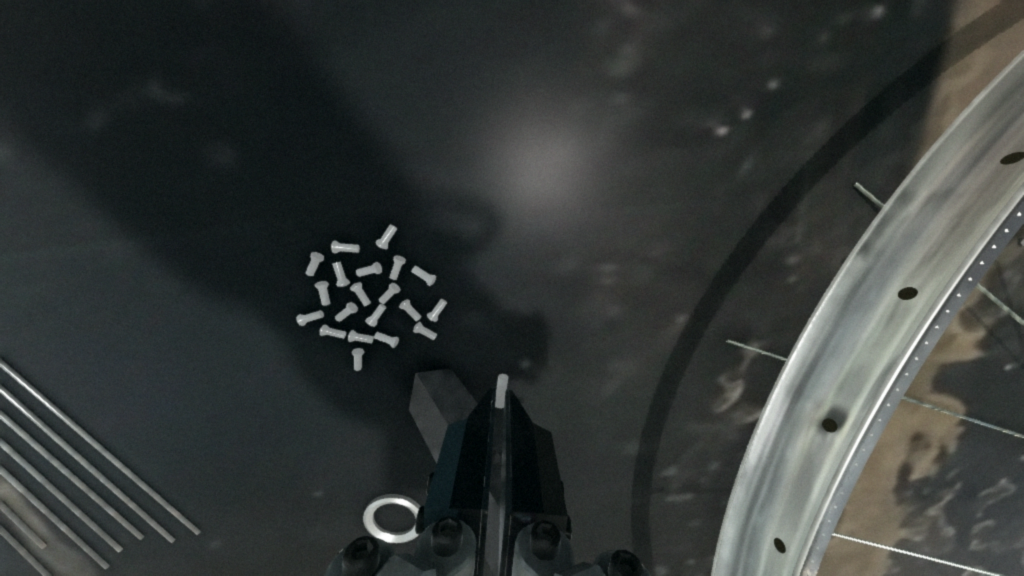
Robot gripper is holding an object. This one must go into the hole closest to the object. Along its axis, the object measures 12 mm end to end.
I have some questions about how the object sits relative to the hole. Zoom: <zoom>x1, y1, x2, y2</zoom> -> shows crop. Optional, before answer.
<zoom>390, 350, 540, 500</zoom>
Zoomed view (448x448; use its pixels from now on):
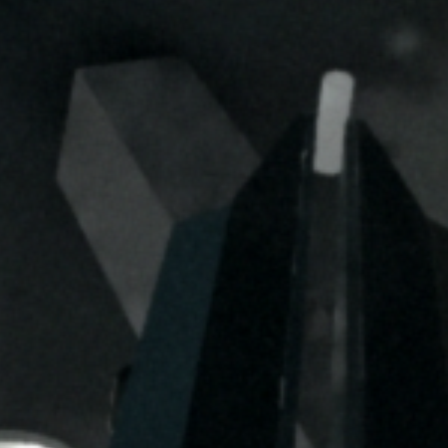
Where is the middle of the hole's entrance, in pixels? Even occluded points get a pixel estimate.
(301, 317)
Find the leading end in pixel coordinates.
(326, 163)
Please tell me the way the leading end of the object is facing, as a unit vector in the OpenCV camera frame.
[-0.13, 0.94, 0.32]
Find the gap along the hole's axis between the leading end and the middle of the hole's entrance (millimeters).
25.6
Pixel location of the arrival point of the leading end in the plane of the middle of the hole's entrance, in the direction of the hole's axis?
(283, 325)
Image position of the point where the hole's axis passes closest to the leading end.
(345, 158)
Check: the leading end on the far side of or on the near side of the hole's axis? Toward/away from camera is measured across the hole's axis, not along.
Near side
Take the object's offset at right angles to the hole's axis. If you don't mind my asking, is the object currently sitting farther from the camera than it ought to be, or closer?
closer
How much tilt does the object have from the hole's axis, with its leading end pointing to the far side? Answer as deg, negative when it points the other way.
3
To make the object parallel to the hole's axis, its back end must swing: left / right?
Right
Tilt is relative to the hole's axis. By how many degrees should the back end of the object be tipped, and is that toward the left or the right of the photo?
6°, toward the right.
